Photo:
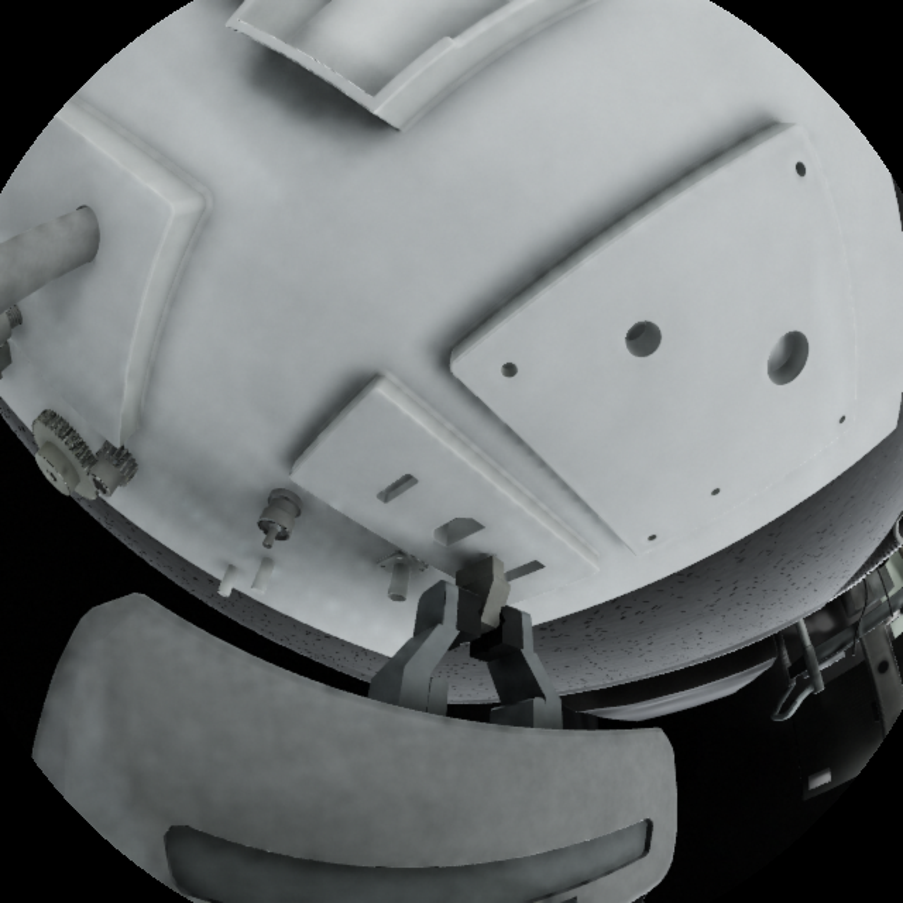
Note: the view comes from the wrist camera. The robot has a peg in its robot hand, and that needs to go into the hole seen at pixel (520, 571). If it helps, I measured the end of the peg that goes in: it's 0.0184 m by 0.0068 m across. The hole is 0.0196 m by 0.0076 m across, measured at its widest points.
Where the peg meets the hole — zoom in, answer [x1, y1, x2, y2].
[320, 430, 560, 670]
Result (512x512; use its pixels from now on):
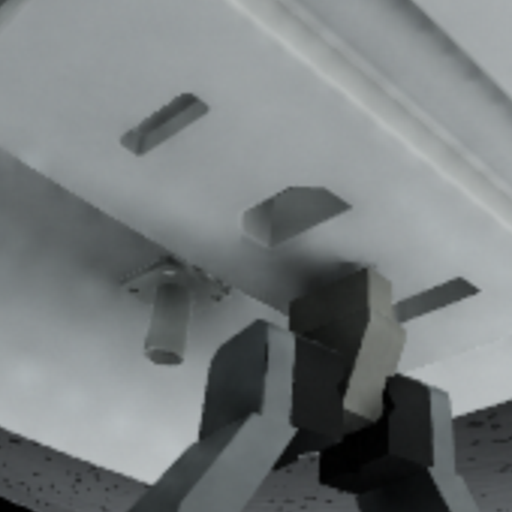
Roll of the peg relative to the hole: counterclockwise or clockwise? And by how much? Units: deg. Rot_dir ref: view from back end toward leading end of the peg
0°
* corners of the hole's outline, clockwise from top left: [375, 311], [460, 276], [482, 291], [398, 324]
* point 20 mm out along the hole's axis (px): [432, 399]
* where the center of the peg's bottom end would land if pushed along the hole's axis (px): [340, 282]
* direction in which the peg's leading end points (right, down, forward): [0.07, -0.62, 0.78]
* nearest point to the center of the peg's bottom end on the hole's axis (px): [428, 311]
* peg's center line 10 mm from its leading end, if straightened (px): [338, 342]
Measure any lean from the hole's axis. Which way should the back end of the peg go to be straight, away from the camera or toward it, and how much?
Away from the camera, 3 degrees.
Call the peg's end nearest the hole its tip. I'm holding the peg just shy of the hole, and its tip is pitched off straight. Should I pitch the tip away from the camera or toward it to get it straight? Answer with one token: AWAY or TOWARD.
TOWARD
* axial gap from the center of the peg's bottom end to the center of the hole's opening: 0.21 cm
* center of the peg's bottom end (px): [340, 292]
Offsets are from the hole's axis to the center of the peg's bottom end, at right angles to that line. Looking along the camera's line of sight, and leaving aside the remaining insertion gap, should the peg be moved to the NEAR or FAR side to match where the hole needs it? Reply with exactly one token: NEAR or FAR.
FAR
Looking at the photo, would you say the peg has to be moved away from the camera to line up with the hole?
Yes
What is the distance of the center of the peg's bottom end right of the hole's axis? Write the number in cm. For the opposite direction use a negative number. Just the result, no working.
-1.61
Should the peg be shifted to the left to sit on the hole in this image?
No
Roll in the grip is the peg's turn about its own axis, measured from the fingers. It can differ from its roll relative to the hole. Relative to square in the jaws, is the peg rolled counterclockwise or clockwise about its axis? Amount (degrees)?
clockwise, 12°
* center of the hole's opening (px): [428, 302]
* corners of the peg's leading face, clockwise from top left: [289, 301], [368, 265], [392, 282], [314, 316]
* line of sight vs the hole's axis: 61°
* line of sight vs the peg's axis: 57°
